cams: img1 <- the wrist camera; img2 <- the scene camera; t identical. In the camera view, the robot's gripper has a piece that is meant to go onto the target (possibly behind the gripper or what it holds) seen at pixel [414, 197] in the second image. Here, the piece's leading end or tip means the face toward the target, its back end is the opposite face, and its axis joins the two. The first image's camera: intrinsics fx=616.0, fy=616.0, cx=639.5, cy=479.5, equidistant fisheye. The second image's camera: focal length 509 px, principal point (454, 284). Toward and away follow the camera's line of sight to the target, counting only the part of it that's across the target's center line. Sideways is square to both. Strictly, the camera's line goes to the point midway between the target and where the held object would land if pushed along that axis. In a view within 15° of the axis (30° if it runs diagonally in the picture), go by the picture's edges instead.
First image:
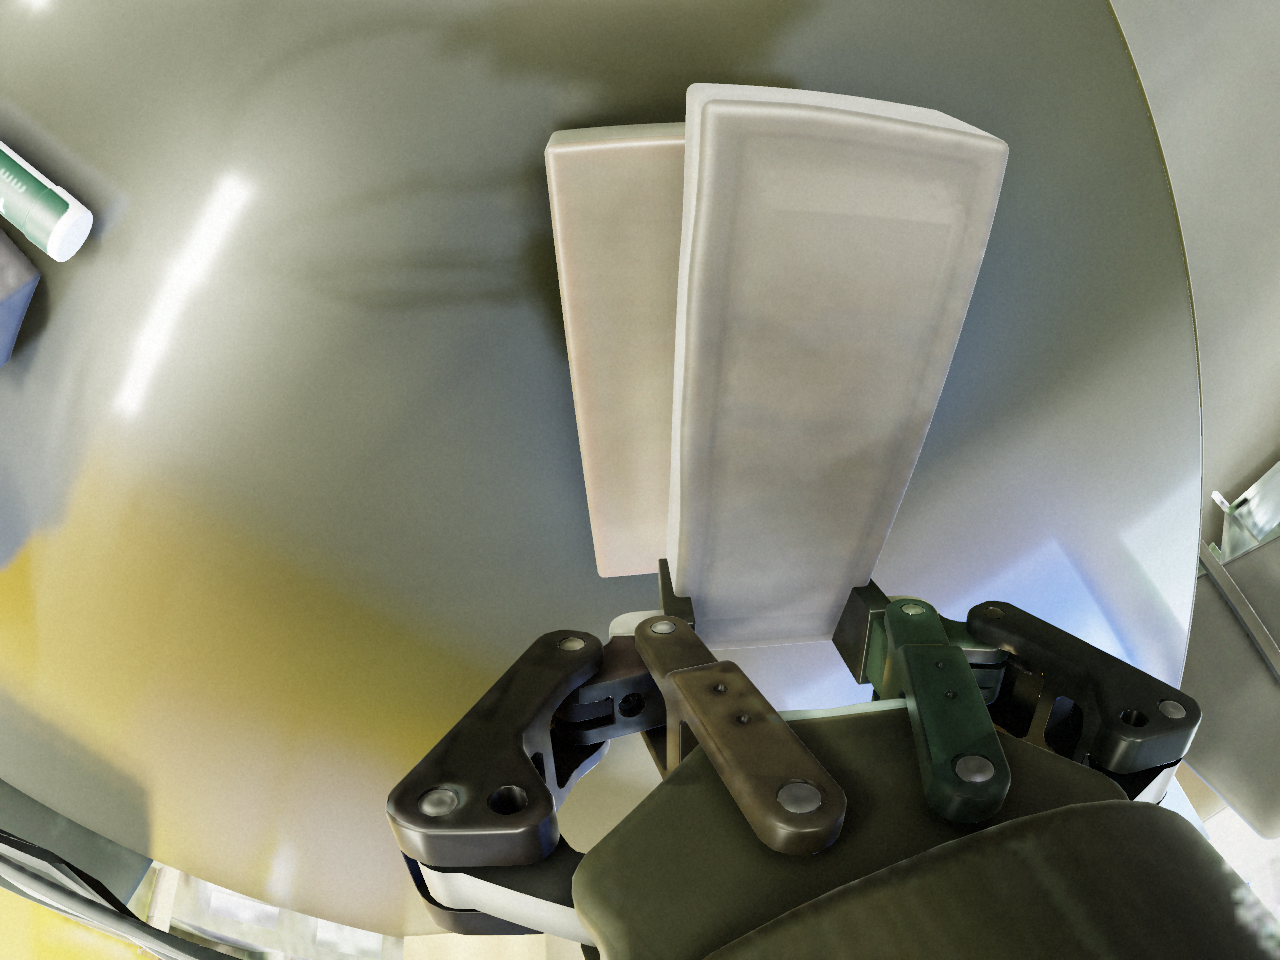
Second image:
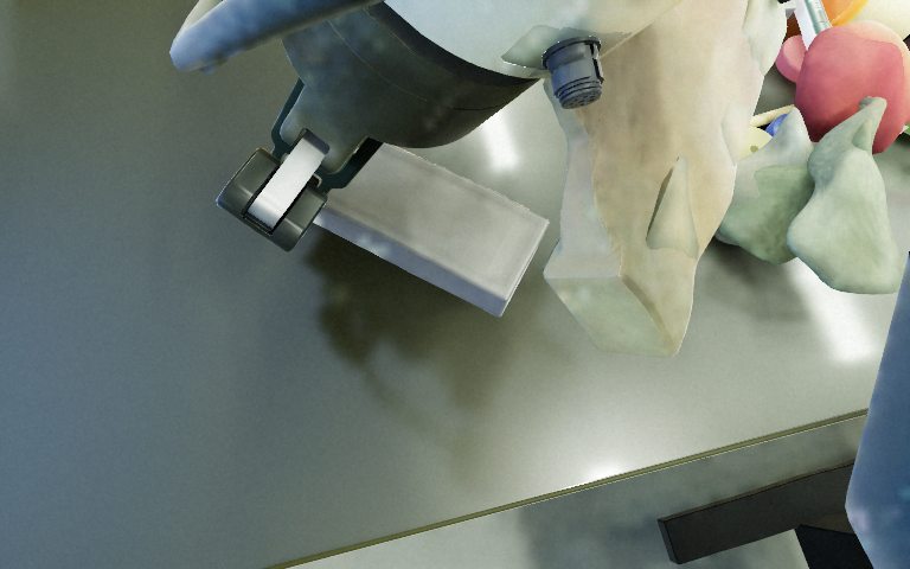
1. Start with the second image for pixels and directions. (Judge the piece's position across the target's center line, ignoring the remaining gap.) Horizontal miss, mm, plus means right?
-2.4 mm
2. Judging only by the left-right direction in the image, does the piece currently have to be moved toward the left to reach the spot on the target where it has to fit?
No
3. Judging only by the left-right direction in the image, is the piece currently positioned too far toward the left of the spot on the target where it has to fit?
Yes
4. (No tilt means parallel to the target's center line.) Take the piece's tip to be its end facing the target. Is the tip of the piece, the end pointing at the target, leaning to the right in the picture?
Yes
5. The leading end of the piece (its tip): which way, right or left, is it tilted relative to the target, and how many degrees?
Right, 2°
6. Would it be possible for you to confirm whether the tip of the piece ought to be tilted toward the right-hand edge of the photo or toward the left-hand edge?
It ought to be tilted toward the left-hand edge.
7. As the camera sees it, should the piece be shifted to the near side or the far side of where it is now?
the far side
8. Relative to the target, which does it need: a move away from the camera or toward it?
away
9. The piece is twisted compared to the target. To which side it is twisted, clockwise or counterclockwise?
Clockwise
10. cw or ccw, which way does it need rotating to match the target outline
ccw
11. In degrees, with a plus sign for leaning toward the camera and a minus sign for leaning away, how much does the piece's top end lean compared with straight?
-4°
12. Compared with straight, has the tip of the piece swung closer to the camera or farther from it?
closer
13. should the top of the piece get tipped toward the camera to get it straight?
yes
